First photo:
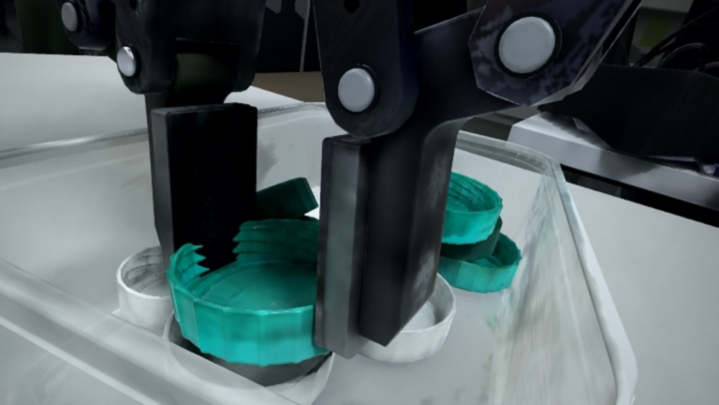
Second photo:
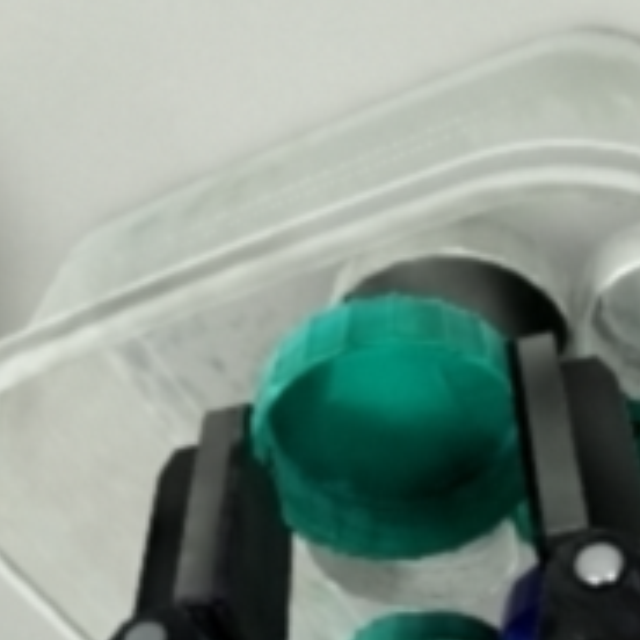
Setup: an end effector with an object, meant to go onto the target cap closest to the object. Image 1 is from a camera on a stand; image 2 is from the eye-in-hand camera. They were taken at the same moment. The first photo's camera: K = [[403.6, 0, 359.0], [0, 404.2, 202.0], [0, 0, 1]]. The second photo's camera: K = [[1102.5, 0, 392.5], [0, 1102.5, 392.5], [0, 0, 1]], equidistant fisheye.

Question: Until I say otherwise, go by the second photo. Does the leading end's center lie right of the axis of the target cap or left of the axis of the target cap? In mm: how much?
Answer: left, 7.3 mm
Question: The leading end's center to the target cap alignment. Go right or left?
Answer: right
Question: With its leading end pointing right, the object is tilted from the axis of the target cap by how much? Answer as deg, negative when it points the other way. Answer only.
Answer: -6
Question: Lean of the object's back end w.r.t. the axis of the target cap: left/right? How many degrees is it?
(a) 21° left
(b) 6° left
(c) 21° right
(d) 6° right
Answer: d
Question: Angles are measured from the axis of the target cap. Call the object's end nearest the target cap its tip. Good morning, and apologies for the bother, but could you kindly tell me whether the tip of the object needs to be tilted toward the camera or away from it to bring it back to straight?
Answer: Toward
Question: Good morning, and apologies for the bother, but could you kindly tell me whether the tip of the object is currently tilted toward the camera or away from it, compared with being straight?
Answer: Away
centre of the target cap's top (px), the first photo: [256, 322]
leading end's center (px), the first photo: [276, 304]
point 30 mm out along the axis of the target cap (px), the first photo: [265, 210]
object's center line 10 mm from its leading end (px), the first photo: [276, 263]
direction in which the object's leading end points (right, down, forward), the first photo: [-0.08, 0.94, 0.33]
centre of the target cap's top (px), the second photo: [450, 361]
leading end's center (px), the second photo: [394, 404]
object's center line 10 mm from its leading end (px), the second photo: [395, 451]
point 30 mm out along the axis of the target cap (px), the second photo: [435, 505]
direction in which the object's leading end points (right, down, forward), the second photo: [-0.01, -0.63, 0.77]
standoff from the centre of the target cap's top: 10.5 mm
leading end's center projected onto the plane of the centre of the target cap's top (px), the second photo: [401, 358]
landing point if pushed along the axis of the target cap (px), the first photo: [272, 341]
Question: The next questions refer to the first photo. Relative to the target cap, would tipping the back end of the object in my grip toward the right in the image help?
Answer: Yes
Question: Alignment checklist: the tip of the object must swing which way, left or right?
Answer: left
